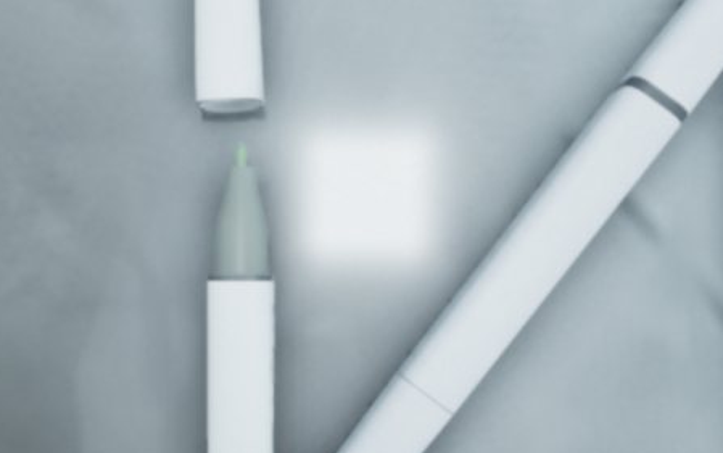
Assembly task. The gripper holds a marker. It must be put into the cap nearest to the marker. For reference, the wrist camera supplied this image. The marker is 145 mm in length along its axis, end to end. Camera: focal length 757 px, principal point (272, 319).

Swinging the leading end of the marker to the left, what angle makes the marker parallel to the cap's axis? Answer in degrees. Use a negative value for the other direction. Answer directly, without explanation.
2
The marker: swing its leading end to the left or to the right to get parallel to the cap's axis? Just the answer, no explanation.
Left
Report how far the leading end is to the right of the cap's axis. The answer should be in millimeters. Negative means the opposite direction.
2.1
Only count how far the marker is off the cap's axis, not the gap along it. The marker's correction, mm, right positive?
-2.1 mm
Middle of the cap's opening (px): (230, 106)
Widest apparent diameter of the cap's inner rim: 56 px
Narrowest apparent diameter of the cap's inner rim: 13 px
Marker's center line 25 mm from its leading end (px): (241, 254)
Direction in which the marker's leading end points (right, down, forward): [0.00, -1.00, -0.05]
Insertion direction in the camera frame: [-0.03, -1.00, -0.06]
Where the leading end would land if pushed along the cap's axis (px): (240, 106)
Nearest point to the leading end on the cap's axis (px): (231, 141)
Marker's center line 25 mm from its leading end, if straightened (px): (245, 254)
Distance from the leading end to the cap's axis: 2.1 mm
